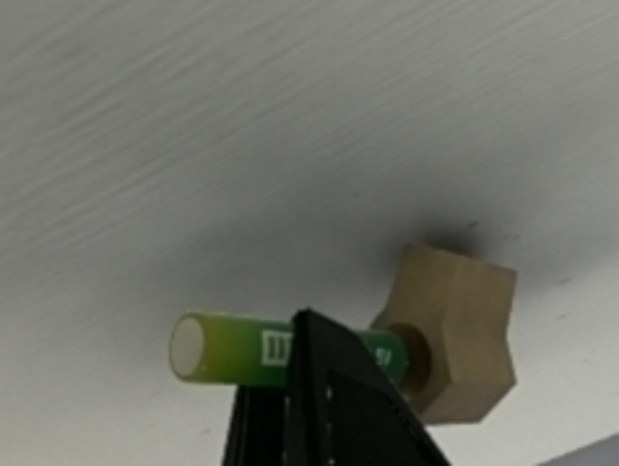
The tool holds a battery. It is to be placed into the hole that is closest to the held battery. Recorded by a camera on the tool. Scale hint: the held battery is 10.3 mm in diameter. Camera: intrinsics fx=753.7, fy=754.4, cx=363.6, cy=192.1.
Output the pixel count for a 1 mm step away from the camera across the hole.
4.4

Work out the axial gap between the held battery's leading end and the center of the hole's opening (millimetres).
3 mm

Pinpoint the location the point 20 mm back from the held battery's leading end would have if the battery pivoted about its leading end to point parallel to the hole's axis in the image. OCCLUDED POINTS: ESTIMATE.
[319, 356]

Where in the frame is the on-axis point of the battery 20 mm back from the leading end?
[311, 355]

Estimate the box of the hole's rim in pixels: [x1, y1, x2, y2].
[370, 322, 432, 401]

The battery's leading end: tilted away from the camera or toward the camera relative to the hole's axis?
Toward

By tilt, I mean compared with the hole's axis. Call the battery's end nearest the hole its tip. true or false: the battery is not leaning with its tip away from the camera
true

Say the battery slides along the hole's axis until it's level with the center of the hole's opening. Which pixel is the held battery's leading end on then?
[402, 361]

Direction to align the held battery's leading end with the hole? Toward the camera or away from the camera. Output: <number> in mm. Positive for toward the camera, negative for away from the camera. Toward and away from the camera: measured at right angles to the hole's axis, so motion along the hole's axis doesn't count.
0

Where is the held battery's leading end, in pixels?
[391, 360]

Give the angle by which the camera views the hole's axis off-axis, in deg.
36 degrees

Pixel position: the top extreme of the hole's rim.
[402, 322]

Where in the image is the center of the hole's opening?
[400, 361]

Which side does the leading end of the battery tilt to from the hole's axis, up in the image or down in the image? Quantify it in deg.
0 degrees

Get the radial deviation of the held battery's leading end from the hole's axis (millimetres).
0 mm
